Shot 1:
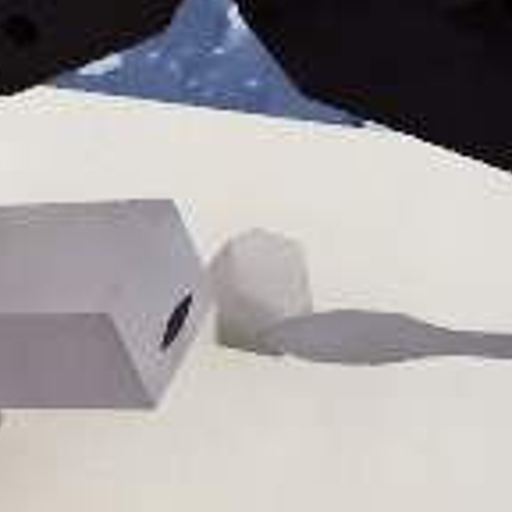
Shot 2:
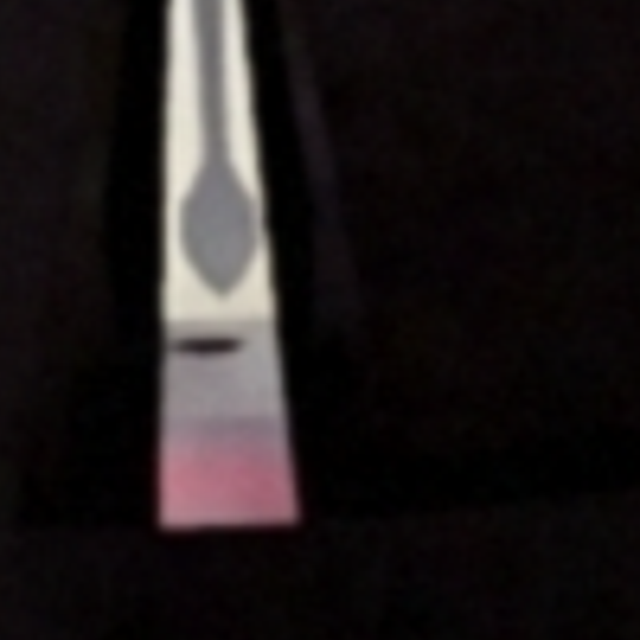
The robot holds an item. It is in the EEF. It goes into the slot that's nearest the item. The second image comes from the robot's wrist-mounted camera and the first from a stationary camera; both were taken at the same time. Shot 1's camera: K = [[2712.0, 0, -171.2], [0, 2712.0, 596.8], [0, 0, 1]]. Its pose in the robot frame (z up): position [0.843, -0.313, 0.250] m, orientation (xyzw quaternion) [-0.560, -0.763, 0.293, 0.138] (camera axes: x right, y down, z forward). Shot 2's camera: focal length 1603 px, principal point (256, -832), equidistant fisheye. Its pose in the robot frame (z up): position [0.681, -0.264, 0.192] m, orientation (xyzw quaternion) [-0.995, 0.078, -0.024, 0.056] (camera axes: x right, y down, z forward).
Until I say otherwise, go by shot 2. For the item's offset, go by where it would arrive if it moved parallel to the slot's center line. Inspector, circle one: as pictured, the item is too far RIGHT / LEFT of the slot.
Right
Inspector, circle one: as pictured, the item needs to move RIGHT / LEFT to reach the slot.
Left
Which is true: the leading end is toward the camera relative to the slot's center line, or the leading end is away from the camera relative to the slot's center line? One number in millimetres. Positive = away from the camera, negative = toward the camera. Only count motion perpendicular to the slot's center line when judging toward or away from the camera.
-0.7
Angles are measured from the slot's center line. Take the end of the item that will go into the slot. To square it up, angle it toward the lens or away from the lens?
Away from the lens
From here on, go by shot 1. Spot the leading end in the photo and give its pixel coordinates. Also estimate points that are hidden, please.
(252, 331)
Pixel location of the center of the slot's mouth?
(176, 322)
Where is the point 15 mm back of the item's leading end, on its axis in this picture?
(397, 340)
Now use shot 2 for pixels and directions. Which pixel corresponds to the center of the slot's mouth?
(206, 346)
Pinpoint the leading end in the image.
(223, 299)
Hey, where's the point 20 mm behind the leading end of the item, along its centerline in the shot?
(216, 164)
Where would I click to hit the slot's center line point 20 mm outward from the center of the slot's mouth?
(195, 233)
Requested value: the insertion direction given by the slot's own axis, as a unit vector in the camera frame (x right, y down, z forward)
[0.03, 0.97, 0.24]
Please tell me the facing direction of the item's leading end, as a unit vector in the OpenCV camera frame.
[0.02, 0.99, 0.17]
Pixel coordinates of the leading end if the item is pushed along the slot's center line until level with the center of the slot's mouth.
(227, 350)
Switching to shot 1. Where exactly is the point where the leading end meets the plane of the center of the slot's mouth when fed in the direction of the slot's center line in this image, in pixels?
(166, 331)
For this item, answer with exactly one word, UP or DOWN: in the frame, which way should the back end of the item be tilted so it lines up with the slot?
UP
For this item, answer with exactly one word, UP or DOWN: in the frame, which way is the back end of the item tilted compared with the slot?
DOWN
